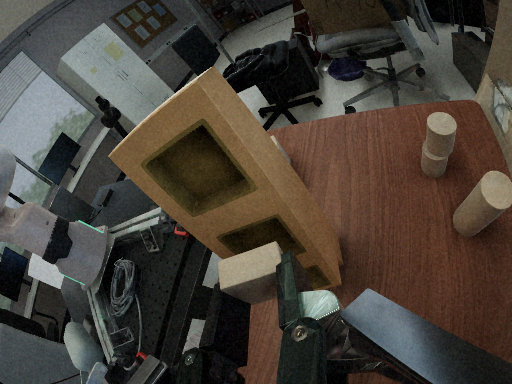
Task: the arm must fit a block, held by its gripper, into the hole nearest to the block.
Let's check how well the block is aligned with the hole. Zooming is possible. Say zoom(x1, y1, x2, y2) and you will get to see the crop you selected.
zoom(170, 150, 350, 330)
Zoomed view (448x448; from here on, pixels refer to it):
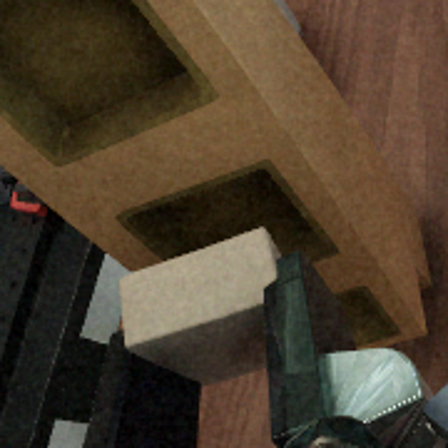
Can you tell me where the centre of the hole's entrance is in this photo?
[230, 237]
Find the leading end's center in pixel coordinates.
[215, 286]
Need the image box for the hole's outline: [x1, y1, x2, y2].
[121, 167, 331, 288]
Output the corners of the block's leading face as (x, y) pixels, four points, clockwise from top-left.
[113, 276], [264, 224], [303, 292], [177, 333]
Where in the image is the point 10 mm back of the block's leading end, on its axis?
[223, 330]
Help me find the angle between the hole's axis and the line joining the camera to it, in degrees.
55 degrees
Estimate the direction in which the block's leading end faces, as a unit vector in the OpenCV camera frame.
[-0.16, -0.64, 0.75]
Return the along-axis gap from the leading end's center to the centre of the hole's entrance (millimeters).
13.2 mm
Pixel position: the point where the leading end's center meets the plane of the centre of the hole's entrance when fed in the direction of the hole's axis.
[217, 233]
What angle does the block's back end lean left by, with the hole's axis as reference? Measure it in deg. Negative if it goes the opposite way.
-11
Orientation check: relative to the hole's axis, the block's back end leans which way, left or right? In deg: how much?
Right, 11 degrees
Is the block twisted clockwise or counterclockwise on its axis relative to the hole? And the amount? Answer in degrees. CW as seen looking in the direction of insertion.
Clockwise, 10 degrees
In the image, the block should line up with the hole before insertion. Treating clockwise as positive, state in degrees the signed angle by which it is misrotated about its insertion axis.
+10°
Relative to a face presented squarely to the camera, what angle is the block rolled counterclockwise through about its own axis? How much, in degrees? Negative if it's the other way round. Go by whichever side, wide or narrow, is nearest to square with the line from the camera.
16
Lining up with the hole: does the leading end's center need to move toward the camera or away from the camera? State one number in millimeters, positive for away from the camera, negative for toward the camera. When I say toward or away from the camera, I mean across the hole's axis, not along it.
1.3
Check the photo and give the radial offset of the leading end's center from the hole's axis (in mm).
3.0 mm
